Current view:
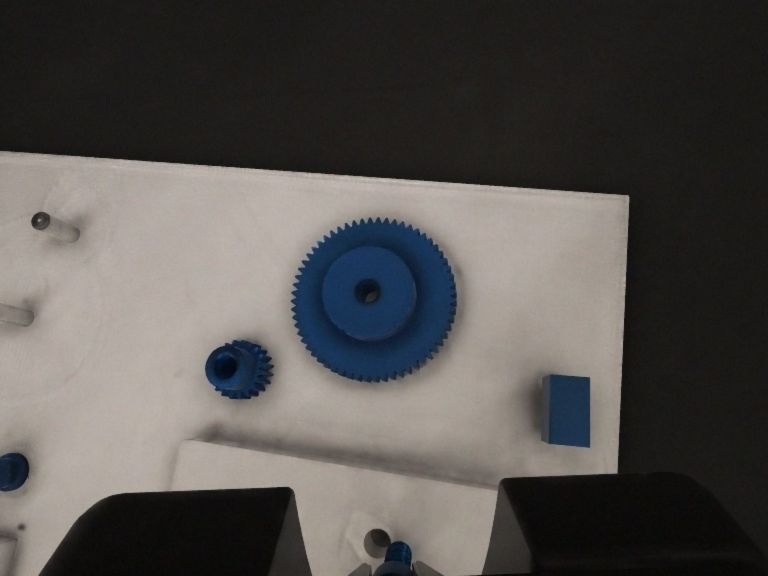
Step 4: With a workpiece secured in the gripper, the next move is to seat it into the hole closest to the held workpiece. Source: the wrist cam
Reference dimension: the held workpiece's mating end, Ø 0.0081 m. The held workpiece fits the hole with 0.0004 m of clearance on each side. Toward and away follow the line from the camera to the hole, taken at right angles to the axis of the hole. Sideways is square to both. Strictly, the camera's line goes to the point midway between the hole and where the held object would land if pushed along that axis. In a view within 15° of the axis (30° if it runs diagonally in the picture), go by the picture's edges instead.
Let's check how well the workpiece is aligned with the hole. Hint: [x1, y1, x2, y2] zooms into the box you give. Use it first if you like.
[340, 456, 460, 576]
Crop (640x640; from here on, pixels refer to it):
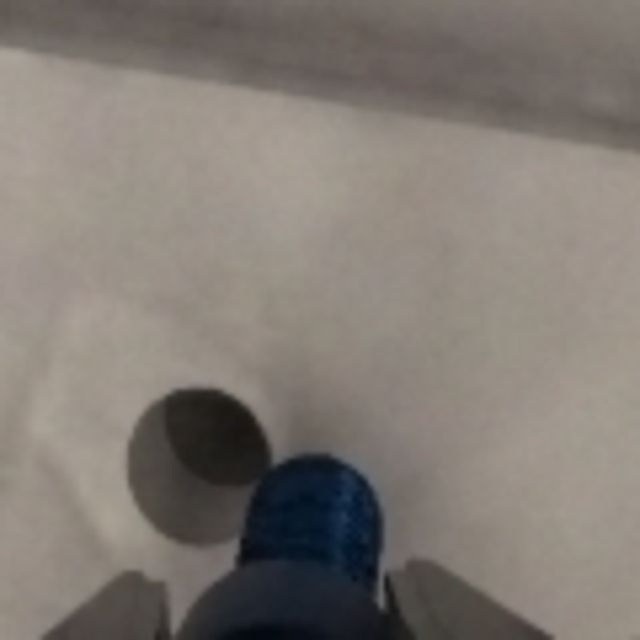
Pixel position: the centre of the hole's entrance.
(198, 466)
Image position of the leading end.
(315, 520)
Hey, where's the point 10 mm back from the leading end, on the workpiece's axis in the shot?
(303, 594)
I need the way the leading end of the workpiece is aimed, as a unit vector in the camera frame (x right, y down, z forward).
[0.10, 0.09, 0.99]
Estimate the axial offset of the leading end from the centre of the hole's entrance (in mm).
3 mm
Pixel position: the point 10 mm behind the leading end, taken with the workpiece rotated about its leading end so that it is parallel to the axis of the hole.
(295, 568)
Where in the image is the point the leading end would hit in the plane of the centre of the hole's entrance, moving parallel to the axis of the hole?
(320, 507)
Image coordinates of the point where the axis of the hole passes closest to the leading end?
(190, 479)
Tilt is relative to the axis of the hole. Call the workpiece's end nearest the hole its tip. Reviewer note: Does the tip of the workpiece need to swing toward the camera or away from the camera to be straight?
The tip needs to swing 6° away from the camera.
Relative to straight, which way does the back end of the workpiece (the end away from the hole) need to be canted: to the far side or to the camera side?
Camera side
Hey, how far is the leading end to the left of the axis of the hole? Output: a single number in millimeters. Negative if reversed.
-8
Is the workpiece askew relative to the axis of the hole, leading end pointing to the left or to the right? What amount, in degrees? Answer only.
left, 6°
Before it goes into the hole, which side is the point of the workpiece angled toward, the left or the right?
It's angled toward the left.
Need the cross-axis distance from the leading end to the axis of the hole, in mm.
8 mm
